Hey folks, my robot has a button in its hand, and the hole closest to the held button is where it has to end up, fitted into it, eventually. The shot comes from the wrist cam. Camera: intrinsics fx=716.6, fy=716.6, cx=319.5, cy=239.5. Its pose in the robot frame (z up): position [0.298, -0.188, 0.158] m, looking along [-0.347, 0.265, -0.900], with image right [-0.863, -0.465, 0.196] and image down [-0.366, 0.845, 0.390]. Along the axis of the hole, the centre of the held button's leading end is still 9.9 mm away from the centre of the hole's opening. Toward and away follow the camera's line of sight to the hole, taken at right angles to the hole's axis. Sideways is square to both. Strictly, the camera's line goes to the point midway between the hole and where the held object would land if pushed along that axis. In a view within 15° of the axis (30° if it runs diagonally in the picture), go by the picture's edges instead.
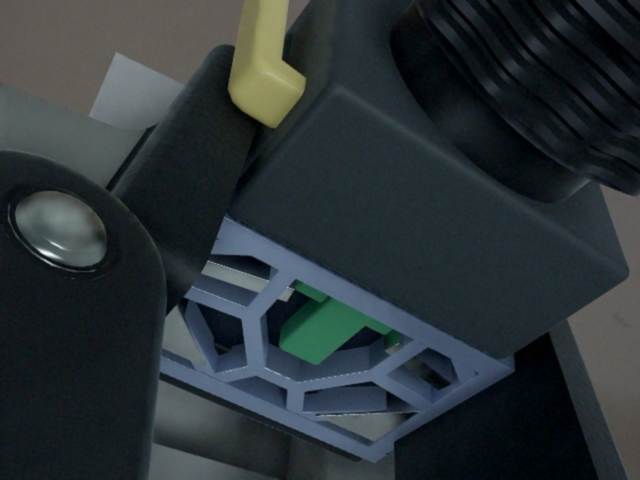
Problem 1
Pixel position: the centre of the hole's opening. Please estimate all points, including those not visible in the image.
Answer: (214, 365)
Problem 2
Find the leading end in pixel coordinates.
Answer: (244, 336)
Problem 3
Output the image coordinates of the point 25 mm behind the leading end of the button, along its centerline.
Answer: (371, 214)
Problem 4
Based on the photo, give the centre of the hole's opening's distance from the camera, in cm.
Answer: 9.7 cm
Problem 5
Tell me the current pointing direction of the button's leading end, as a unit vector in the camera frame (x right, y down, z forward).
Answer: [-0.57, 0.57, 0.59]
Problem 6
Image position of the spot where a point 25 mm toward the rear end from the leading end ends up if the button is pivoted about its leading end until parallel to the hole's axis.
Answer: (354, 230)
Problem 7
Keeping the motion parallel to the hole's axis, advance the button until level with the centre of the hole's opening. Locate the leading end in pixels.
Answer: (212, 367)
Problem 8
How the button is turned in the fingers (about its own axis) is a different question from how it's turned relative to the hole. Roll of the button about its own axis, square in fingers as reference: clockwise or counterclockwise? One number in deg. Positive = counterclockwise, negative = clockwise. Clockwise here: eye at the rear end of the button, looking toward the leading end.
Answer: 8.0
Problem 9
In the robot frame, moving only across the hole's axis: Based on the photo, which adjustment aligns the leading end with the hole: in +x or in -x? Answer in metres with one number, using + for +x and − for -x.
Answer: -0.0002
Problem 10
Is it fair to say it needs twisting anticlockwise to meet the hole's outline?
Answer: Yes
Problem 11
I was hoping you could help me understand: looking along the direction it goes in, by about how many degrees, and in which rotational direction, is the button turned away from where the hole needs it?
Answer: 3.2° clockwise
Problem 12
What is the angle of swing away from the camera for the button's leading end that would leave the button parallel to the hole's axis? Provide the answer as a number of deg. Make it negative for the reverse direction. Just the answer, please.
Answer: 8.6
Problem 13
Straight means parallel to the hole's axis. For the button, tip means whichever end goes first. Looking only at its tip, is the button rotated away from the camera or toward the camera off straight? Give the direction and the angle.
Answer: Toward the camera, 8.6°
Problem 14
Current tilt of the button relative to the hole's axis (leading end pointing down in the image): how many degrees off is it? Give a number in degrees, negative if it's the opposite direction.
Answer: 0.0
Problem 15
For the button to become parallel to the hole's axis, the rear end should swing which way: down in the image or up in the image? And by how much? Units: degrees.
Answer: 0.0°
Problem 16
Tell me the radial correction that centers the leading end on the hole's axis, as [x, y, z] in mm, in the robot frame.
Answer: [-0.2, -0.2, -0.3]
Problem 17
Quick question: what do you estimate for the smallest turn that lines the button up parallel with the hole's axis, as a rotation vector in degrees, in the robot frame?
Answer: [-7, 2, 4]
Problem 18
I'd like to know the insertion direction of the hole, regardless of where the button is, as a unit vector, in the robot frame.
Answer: [0.00, 0.84, -0.54]
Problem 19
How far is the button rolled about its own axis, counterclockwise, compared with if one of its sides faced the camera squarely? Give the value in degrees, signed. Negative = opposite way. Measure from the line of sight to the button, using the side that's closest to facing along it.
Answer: 27.9
